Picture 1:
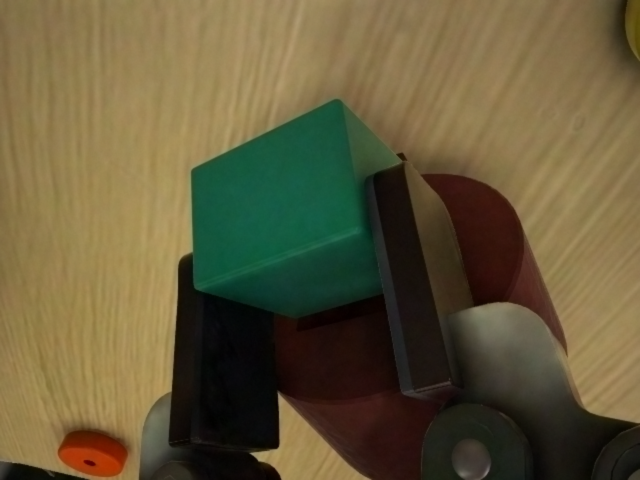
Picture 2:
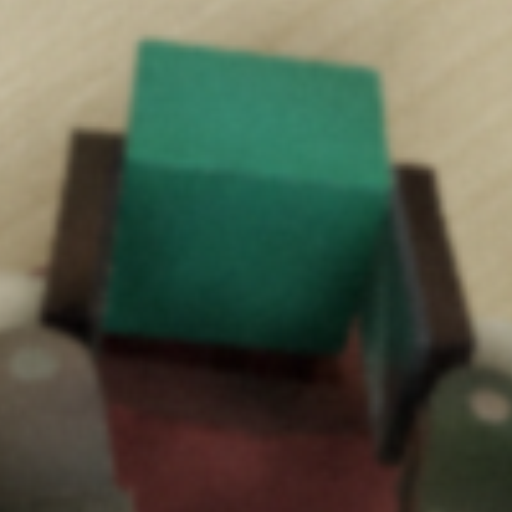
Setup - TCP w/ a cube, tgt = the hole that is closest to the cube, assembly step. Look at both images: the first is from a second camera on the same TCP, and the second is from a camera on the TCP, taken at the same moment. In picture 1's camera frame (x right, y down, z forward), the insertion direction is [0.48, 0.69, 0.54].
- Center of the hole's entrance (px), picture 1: (370, 270)
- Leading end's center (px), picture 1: (352, 246)
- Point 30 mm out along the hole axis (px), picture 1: (304, 169)
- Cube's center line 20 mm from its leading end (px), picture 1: (301, 217)
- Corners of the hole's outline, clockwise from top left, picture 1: (312, 251), (443, 209), (448, 294), (295, 332)
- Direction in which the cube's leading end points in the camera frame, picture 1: [0.52, 0.28, 0.80]
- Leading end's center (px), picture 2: (224, 280)
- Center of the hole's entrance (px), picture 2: (214, 336)
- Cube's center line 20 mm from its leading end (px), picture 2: (246, 176)
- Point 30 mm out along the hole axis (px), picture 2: (253, 134)
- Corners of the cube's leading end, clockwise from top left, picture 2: (113, 207), (337, 233), (344, 360), (98, 334)
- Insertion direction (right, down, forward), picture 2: [-0.19, 0.97, 0.14]
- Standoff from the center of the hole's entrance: 8.6 mm
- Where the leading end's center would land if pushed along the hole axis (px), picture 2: (213, 338)
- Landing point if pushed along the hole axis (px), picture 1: (370, 272)
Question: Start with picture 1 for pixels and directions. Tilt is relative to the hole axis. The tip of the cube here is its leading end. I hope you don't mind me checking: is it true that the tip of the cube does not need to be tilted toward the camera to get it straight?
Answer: No
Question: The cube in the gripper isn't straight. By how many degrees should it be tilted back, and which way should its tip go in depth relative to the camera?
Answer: 25°, tip toward the camera
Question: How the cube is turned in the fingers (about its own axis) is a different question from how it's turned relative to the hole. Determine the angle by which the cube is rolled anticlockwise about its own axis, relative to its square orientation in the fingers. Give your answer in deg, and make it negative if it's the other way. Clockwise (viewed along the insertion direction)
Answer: -1
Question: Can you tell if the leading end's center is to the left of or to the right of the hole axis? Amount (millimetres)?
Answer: 0.5 mm left
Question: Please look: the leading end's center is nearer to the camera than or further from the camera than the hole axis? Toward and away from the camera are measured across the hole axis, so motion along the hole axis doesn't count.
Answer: Nearer
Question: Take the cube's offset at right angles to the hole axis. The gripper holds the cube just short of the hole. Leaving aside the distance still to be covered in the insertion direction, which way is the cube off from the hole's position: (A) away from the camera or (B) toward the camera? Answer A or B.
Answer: B
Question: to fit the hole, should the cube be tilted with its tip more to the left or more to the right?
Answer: left
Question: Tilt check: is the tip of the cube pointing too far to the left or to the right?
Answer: right
